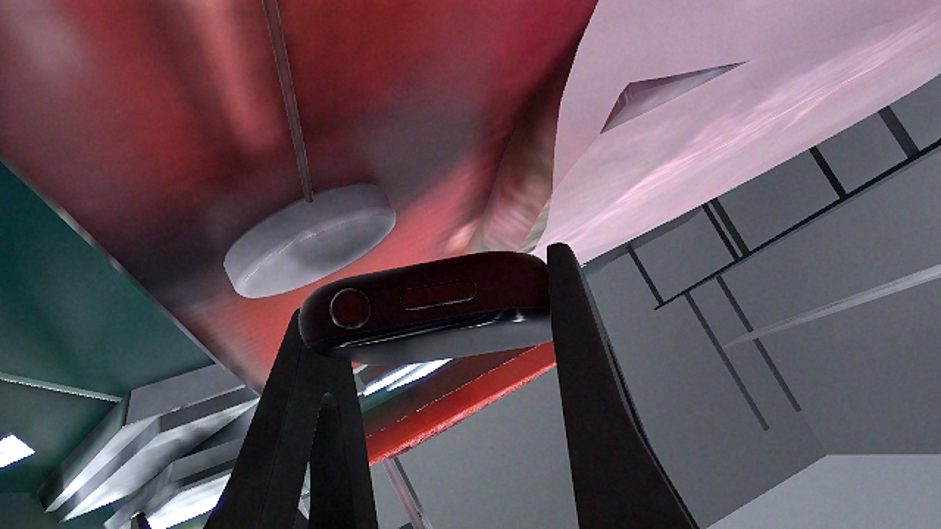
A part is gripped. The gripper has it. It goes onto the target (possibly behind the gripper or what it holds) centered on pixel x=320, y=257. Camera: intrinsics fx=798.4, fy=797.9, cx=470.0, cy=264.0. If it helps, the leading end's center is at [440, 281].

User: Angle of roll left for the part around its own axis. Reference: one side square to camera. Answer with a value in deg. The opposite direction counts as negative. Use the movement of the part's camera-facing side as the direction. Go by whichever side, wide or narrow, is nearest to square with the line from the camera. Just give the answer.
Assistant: 17

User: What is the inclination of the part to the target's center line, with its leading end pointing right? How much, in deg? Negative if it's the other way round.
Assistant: 21

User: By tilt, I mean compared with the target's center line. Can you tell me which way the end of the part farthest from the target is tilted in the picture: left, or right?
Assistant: Left

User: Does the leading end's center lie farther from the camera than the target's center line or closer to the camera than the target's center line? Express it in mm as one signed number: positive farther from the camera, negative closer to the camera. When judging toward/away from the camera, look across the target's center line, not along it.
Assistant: 6

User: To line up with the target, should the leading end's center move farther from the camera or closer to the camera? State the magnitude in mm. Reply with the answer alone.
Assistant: Closer, 6 mm

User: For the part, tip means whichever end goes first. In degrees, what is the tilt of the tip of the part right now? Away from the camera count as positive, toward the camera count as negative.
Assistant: +3°

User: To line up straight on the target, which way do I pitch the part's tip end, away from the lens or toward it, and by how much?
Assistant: Toward the lens, 3°
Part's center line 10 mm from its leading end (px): [446, 337]
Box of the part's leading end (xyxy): [289, 237, 567, 313]
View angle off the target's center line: 75°
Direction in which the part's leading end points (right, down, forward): [-0.12, -0.97, 0.23]
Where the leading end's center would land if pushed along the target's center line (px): [408, 221]
